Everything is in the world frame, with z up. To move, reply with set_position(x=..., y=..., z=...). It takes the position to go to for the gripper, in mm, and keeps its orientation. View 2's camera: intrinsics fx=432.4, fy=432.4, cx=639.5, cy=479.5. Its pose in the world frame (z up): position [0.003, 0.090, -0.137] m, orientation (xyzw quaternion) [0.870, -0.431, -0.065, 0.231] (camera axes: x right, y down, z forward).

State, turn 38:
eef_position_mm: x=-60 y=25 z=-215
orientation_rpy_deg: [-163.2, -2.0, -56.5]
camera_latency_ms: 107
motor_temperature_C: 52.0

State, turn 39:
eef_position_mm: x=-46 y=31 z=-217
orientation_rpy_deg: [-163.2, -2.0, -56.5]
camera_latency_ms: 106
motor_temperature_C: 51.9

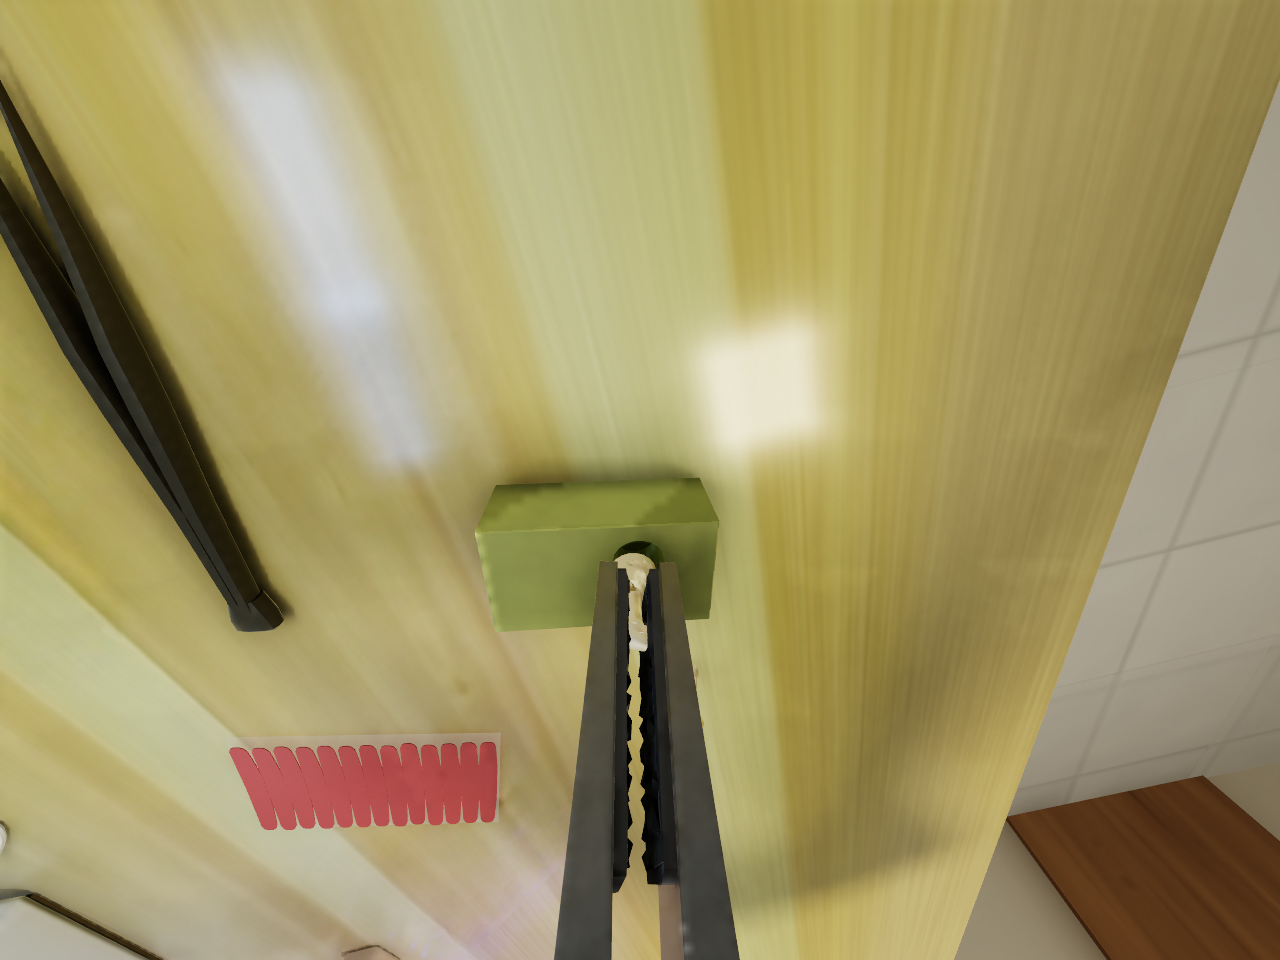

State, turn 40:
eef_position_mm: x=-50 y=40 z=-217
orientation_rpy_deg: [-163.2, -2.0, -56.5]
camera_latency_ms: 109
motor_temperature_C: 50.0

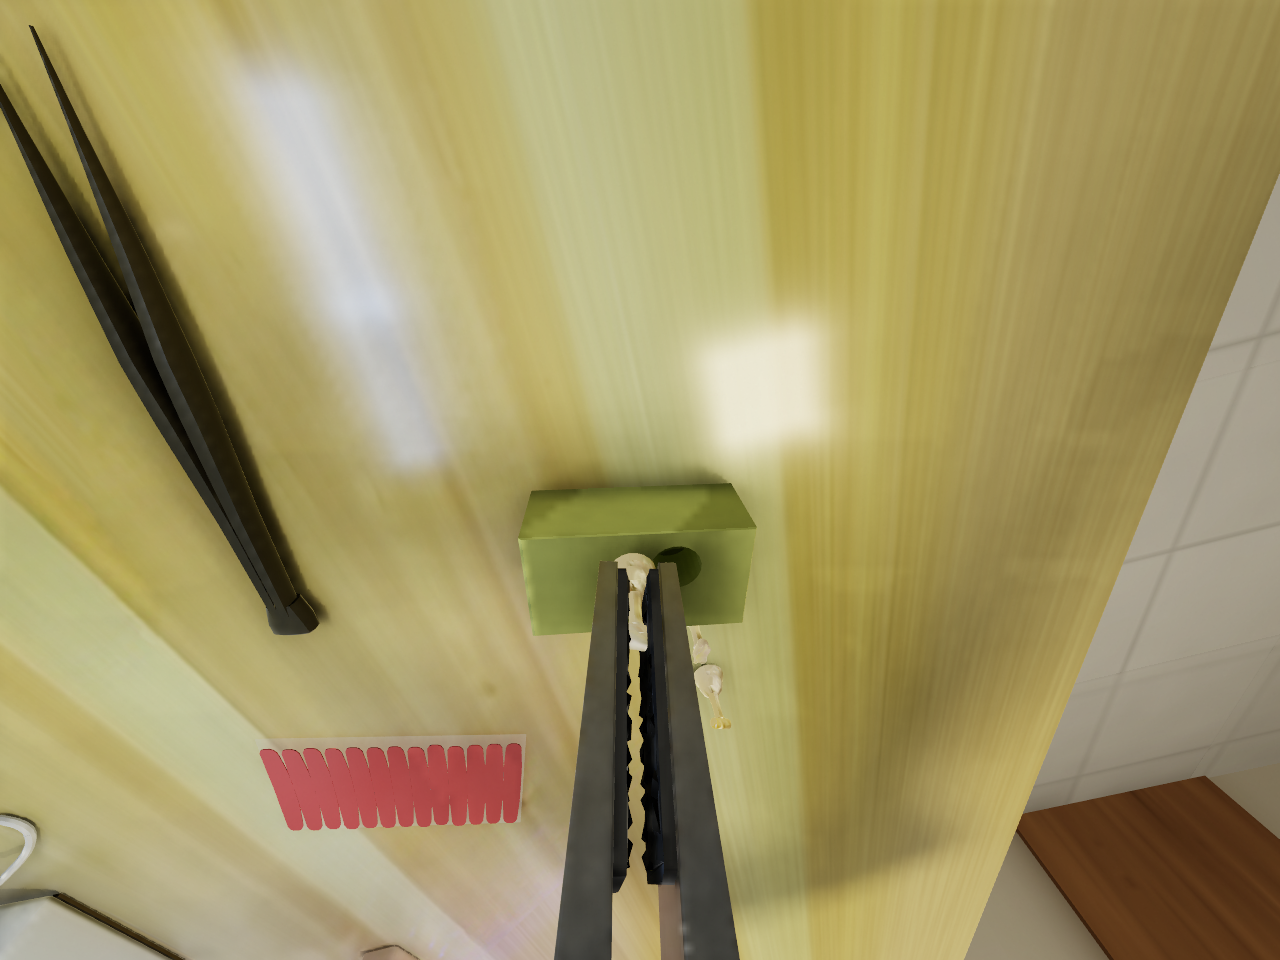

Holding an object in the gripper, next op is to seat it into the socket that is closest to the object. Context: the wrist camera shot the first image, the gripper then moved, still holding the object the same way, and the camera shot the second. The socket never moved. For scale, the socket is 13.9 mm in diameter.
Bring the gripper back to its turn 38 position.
set_position(x=-60, y=25, z=-215)
